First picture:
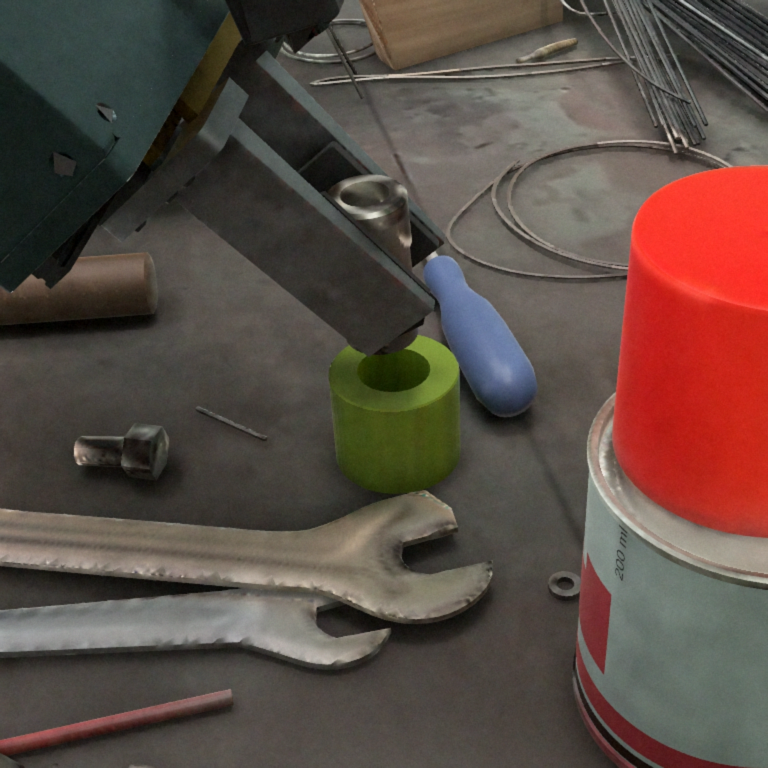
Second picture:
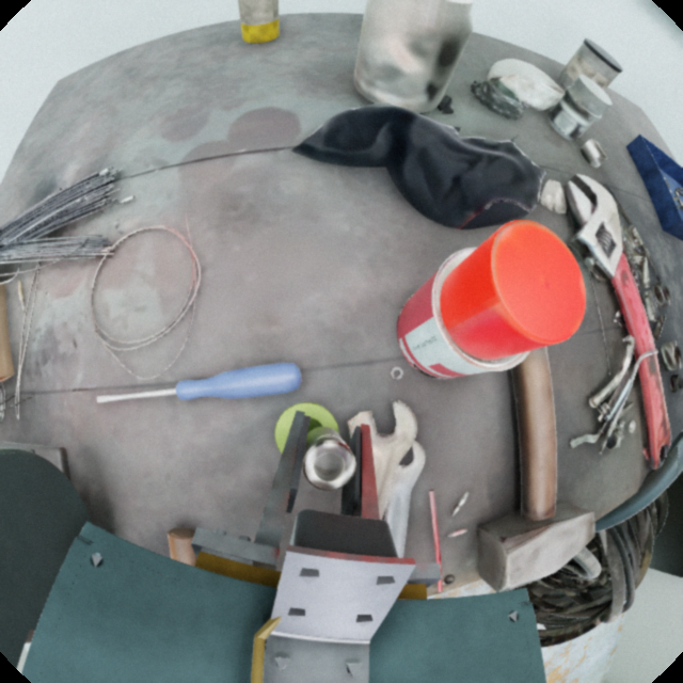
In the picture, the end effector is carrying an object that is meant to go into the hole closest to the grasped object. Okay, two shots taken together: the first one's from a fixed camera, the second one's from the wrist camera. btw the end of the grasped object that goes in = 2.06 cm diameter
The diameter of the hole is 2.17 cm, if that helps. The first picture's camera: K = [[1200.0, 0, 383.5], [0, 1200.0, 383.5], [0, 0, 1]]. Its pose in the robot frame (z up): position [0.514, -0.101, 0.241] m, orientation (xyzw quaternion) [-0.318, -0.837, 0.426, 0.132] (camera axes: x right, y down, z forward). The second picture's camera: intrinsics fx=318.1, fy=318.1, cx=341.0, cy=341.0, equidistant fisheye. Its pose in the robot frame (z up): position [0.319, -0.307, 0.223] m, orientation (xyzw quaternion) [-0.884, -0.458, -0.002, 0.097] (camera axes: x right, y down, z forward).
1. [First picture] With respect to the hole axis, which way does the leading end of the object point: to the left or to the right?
Right
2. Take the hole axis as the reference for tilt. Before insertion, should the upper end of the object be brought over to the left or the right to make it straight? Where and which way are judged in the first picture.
right
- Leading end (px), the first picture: (381, 332)
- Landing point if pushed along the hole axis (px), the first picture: (385, 389)
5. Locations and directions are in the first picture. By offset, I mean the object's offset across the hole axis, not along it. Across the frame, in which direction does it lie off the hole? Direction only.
left
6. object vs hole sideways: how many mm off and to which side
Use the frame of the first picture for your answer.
2.7 mm, left
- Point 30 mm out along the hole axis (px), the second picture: (305, 441)
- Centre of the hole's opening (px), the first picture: (393, 369)
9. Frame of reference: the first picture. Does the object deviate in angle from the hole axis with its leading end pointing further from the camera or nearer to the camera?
Further
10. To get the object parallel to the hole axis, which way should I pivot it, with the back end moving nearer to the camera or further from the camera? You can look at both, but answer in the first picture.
Further
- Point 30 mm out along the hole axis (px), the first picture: (388, 283)
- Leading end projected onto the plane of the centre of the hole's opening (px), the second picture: (322, 439)
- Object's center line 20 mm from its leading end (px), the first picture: (374, 272)
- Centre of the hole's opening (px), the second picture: (306, 434)
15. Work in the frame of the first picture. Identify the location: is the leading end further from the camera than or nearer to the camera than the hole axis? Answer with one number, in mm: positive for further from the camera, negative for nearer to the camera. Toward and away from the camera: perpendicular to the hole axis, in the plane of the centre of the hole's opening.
-9.2
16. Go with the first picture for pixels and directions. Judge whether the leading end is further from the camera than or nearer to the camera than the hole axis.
Nearer
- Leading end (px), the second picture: (323, 444)
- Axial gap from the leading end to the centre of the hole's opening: 19.9 mm
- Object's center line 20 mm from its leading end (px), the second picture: (326, 453)
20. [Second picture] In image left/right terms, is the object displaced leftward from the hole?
No
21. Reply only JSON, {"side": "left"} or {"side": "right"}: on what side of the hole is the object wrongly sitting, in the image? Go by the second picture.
{"side": "right"}
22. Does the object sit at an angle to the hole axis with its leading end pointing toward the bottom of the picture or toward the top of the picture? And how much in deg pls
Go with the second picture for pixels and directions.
3° up
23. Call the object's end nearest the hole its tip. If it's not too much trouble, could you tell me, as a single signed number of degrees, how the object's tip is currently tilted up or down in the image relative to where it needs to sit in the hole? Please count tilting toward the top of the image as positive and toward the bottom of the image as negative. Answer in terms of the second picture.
+3°
